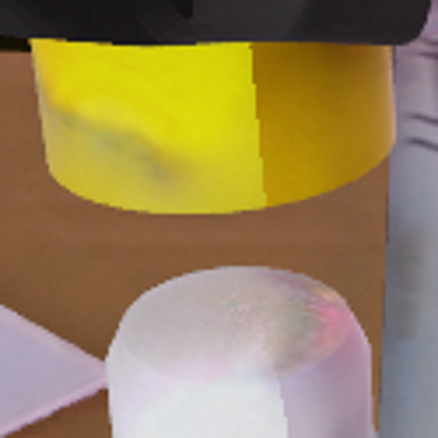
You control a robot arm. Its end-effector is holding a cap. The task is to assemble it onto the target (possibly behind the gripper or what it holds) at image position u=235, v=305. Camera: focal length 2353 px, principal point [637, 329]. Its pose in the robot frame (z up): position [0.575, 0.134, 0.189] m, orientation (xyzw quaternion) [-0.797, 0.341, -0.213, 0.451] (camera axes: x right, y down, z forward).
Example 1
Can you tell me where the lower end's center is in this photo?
[223, 142]
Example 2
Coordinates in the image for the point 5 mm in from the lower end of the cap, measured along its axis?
[216, 80]
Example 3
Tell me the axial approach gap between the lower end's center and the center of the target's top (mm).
14.0
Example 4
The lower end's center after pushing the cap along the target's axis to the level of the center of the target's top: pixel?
[233, 306]
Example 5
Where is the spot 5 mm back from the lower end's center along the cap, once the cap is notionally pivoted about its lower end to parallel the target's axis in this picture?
[219, 81]
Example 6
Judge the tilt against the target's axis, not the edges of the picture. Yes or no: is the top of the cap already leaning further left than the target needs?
yes
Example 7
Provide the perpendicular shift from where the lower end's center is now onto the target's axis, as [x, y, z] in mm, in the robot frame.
[0.2, 0.0, 0.0]
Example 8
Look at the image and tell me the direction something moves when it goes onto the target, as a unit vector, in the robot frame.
[0.00, 0.00, -1.00]
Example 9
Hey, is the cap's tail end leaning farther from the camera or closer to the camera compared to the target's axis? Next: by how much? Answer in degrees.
4° farther
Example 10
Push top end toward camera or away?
toward
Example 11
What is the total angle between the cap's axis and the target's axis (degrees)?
4
